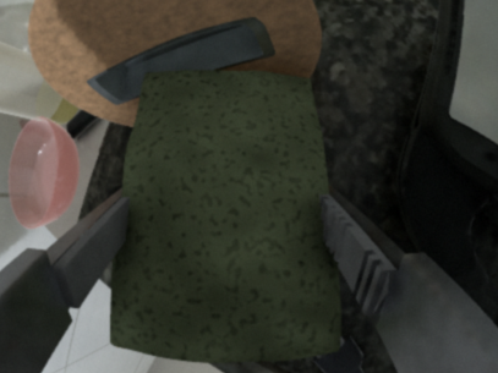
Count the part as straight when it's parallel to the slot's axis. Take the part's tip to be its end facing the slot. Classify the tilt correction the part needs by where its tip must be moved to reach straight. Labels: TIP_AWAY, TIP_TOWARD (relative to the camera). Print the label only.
TIP_TOWARD

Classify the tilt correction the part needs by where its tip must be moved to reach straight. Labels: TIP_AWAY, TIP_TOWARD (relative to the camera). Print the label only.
TIP_TOWARD

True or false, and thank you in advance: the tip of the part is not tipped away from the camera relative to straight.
False

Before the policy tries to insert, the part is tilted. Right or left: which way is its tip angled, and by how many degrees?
Right, 2 degrees

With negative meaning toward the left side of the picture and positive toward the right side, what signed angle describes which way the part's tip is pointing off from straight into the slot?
+2°

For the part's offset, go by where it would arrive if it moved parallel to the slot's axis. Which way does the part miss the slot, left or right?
right

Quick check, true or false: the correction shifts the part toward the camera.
True

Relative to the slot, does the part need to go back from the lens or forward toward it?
Forward toward the lens, 6.7 mm.

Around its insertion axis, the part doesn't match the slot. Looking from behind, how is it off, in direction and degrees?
Clockwise by 21°

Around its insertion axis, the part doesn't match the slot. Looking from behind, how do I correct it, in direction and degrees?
Counter-clockwise by 21°

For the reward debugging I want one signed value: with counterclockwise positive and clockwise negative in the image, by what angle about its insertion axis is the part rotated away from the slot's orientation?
-21°
